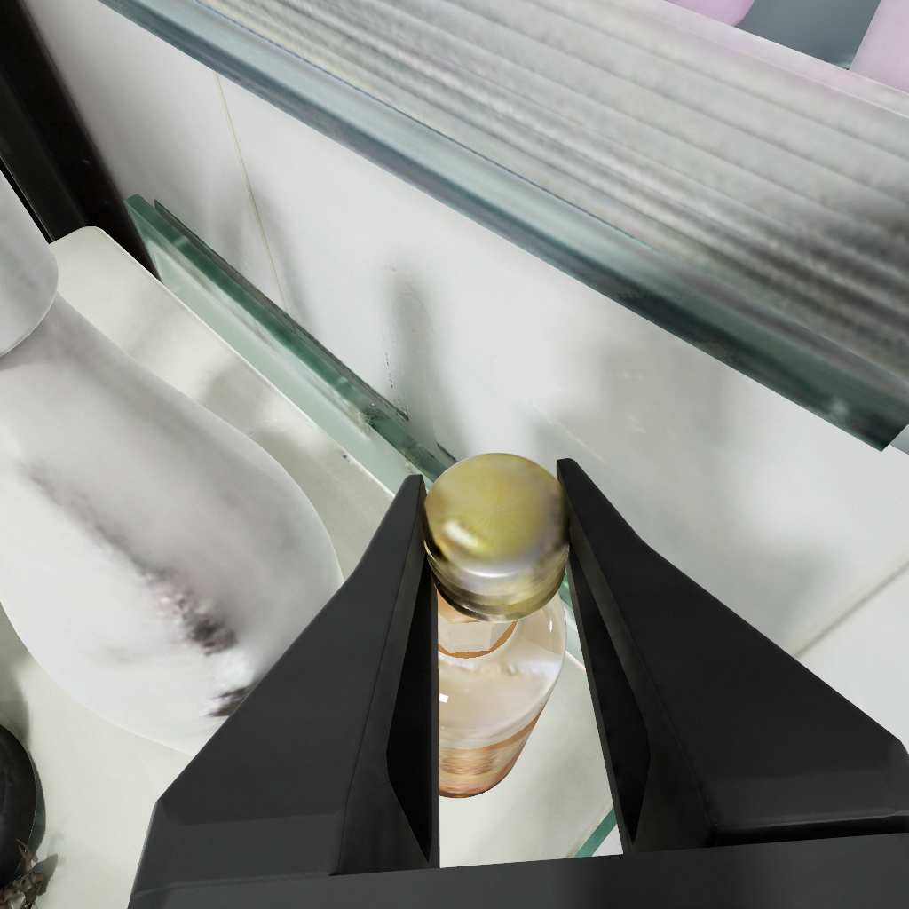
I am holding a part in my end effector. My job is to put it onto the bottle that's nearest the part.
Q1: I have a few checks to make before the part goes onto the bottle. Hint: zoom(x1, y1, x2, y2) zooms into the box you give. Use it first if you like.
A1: zoom(390, 400, 670, 680)
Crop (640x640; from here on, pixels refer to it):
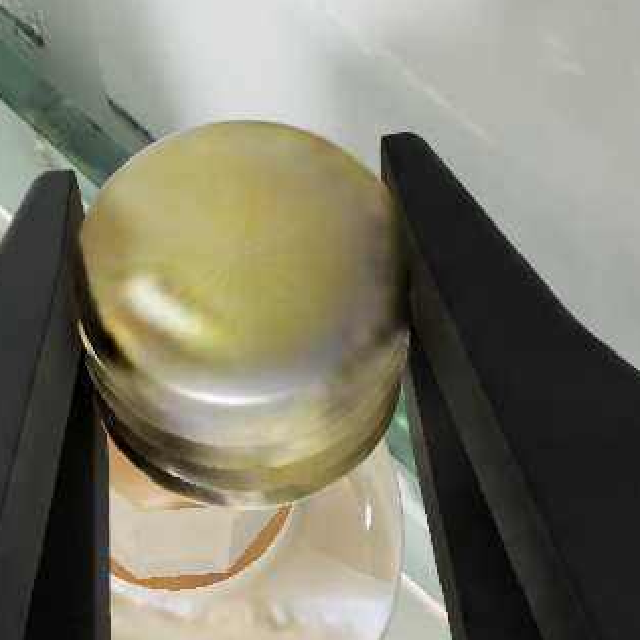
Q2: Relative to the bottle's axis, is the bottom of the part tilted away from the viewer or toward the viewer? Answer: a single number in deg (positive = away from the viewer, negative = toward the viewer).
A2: -0.9
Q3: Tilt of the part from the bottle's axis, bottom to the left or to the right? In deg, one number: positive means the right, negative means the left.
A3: 4.5
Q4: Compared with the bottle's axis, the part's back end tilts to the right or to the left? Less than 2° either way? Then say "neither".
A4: Left
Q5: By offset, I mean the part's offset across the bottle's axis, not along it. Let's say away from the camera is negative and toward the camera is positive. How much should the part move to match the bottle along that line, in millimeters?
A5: +3 mm
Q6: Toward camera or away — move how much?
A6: 3 mm toward the camera.
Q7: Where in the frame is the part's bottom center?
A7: (244, 357)
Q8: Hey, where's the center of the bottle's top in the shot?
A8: (173, 413)
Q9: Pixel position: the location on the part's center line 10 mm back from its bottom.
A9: (240, 303)
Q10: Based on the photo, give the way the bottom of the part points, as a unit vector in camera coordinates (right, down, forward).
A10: [0.08, 0.55, 0.83]
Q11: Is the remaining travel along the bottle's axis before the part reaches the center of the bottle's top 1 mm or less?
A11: No
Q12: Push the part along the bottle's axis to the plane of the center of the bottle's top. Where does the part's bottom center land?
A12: (242, 384)
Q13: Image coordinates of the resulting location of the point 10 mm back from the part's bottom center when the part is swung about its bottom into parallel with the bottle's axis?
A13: (250, 305)
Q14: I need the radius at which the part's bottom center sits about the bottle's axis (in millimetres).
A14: 6
